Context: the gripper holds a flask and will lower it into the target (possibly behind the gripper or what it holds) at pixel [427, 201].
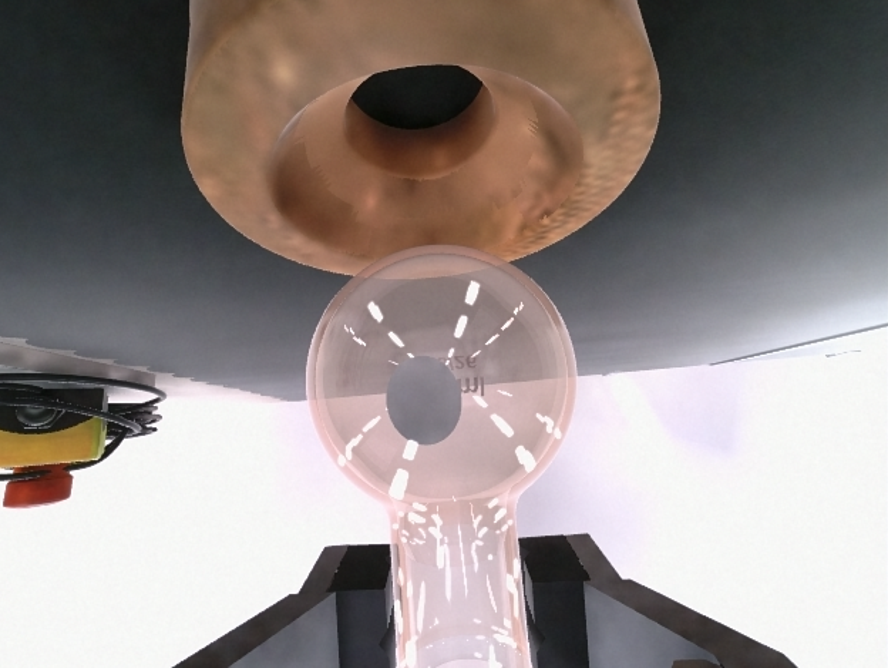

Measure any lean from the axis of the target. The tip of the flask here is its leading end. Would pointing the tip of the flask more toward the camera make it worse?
Yes
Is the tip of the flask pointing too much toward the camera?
Yes
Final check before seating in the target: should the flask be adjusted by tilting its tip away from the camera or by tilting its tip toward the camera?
It should be adjusted by tilting its tip 7° away from the camera.
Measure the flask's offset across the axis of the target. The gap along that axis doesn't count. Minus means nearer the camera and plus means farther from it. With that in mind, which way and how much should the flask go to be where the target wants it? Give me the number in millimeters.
-8 mm
